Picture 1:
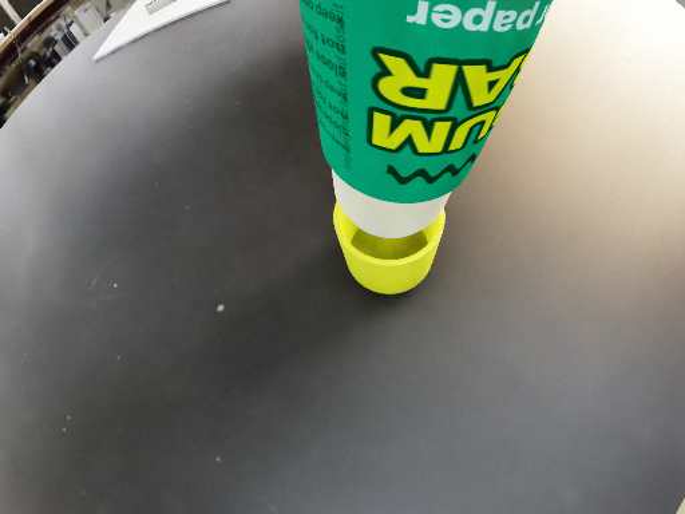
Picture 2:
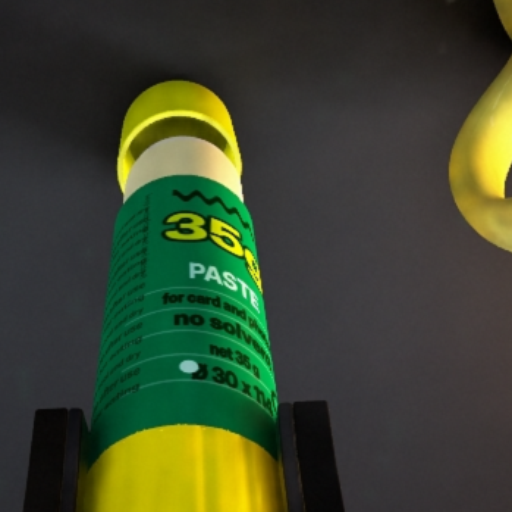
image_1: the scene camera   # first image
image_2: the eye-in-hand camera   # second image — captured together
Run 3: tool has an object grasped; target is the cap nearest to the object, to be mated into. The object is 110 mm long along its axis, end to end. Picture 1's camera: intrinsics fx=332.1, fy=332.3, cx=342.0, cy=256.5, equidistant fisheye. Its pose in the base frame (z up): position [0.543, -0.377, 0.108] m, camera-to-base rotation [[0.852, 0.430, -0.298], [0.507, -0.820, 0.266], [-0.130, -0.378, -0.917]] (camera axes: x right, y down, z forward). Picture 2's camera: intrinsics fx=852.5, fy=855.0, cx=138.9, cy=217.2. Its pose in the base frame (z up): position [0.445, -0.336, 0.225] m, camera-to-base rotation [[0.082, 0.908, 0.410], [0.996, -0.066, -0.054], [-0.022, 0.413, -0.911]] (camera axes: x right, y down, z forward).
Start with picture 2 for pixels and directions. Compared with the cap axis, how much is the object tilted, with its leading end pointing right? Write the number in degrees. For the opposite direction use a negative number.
1.5
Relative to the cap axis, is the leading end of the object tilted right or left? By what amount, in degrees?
1.5° right
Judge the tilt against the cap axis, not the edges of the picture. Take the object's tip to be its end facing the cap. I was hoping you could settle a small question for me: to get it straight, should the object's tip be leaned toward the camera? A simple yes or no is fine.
No
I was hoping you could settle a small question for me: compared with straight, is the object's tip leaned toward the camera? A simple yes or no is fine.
Yes
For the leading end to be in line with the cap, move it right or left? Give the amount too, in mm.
1 mm left
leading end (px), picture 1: [389, 193]
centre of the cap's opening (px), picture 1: [389, 212]
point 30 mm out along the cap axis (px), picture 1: [387, 137]
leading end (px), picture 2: [182, 182]
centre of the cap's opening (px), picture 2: [179, 169]
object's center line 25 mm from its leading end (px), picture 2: [183, 239]
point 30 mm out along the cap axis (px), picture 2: [182, 220]
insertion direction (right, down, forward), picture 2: [0.02, -0.41, 0.91]
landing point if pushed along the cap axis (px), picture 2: [181, 168]
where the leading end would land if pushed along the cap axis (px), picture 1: [389, 210]
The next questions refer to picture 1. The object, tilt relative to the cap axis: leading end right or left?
left
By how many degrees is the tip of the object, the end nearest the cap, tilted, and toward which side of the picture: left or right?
5.3° to the left
